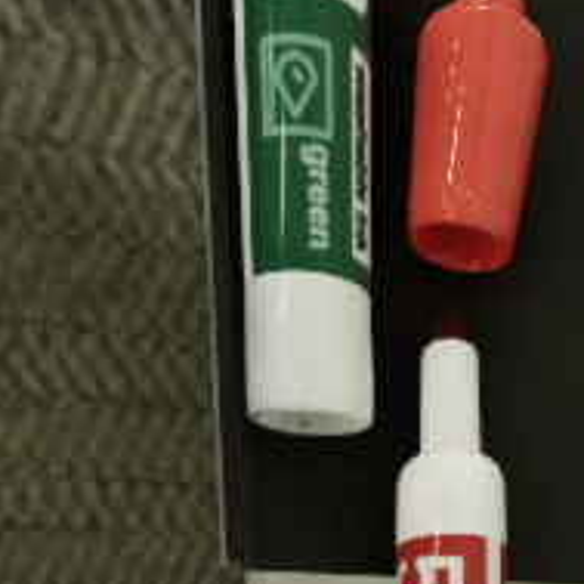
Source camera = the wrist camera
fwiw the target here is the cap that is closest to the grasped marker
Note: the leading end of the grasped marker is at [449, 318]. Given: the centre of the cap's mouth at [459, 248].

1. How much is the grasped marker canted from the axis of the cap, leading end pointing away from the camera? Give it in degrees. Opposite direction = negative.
10
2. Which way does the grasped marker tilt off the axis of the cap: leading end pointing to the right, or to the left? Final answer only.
Left
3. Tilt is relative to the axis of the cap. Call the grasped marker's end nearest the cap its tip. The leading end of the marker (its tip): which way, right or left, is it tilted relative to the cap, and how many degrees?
Left, 8°
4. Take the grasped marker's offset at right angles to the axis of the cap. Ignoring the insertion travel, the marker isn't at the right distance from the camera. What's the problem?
It's too far from the camera.
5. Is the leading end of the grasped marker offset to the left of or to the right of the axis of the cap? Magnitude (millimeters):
0.2 mm left
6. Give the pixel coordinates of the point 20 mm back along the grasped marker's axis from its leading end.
[450, 451]
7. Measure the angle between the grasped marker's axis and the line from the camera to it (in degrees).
62
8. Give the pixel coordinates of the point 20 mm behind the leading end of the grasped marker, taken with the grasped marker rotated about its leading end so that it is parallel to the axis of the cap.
[432, 456]
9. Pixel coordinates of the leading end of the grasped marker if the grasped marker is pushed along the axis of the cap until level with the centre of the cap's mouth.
[456, 263]
